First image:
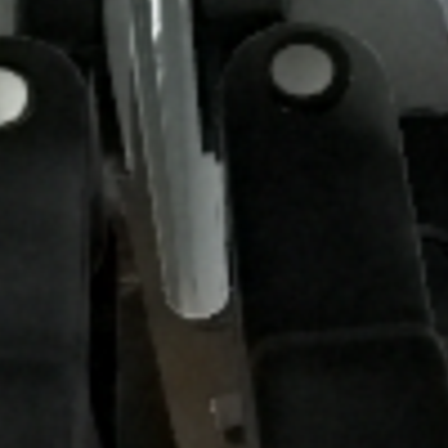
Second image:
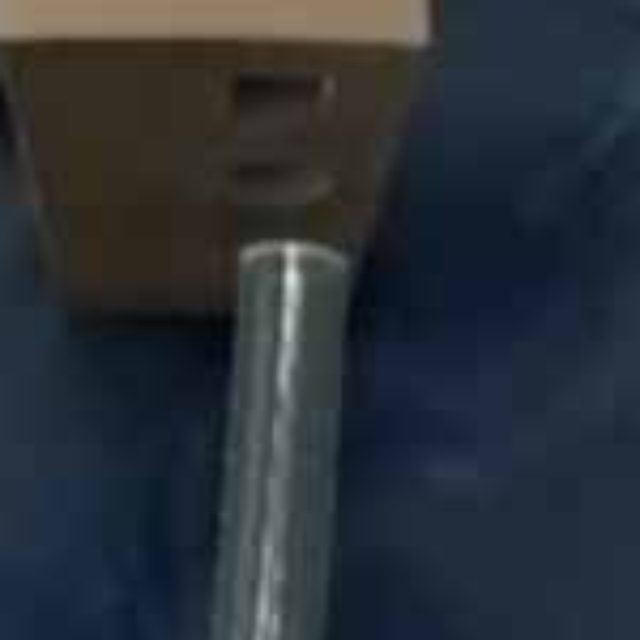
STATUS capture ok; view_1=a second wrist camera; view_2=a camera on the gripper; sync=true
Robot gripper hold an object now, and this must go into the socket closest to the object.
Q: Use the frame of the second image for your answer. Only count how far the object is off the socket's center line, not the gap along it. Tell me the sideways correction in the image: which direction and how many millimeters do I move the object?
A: Left, 2.1 mm
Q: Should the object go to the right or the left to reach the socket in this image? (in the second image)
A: The left
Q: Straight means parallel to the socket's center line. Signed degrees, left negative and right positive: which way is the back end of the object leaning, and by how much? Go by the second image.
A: -4°
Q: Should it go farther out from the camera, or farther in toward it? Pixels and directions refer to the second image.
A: Farther out from the camera, 2.2 mm.
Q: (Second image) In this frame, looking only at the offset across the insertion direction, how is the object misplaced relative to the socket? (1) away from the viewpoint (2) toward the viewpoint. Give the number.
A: 2
